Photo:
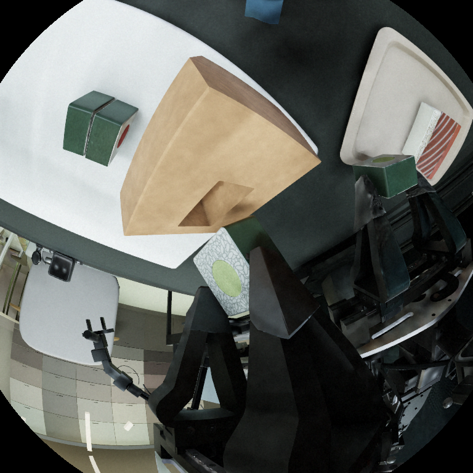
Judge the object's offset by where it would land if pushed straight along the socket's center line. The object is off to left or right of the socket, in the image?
Left
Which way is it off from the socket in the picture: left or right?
Left
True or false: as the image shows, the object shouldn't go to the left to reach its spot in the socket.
True
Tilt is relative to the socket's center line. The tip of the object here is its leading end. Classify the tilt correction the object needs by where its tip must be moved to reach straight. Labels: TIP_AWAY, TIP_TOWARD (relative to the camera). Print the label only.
TIP_AWAY
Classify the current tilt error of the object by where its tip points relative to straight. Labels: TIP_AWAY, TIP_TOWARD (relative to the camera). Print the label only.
TIP_TOWARD
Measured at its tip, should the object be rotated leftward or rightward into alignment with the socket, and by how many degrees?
Rightward, 13°
